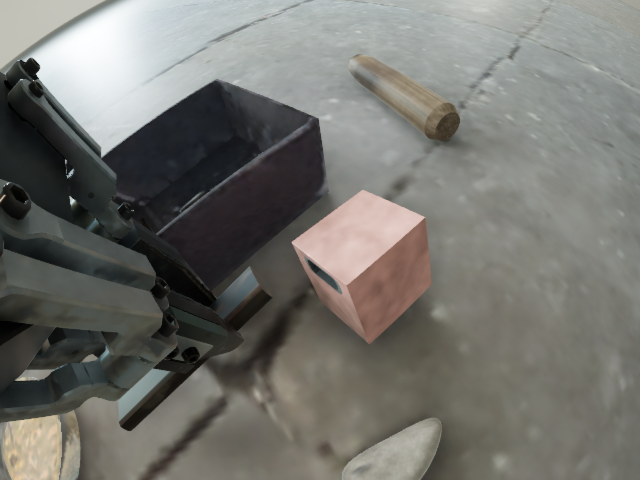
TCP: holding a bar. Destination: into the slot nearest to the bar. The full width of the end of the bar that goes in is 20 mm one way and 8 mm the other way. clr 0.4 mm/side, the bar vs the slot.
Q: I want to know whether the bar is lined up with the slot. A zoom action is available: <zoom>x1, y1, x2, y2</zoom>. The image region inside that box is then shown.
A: <zoom>160, 140, 370, 350</zoom>
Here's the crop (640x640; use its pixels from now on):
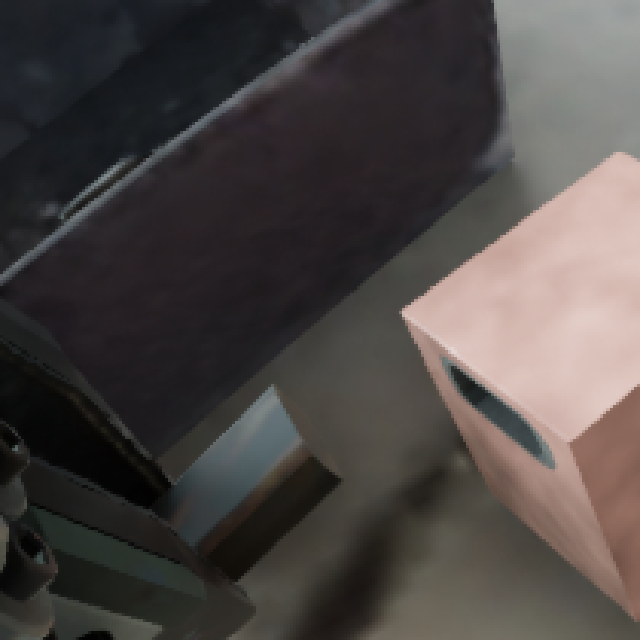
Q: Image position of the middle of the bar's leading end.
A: (307, 430)
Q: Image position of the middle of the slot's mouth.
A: (495, 411)
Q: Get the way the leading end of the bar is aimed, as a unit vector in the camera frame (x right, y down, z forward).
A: [0.72, -0.69, 0.06]
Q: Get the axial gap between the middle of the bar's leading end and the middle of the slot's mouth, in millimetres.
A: 21.8 mm
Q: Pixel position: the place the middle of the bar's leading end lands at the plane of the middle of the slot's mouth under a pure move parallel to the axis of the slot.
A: (433, 334)
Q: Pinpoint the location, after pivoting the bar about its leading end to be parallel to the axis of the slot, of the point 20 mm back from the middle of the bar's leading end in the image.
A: (188, 520)
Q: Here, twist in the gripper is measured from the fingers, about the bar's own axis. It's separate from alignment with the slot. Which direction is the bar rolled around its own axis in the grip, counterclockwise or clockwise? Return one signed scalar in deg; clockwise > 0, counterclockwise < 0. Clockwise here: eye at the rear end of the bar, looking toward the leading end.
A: -25
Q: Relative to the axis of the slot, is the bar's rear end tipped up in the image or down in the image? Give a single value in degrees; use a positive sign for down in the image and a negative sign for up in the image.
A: 6
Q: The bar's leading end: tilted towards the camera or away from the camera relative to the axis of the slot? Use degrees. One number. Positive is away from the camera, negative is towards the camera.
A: -14
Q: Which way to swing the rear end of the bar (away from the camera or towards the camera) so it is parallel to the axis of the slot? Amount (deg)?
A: Towards, 14 degrees
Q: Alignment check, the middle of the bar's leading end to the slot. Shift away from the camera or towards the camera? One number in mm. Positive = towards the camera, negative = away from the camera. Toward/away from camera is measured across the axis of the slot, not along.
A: 1.2
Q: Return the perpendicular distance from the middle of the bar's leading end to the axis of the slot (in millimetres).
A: 13.6 mm
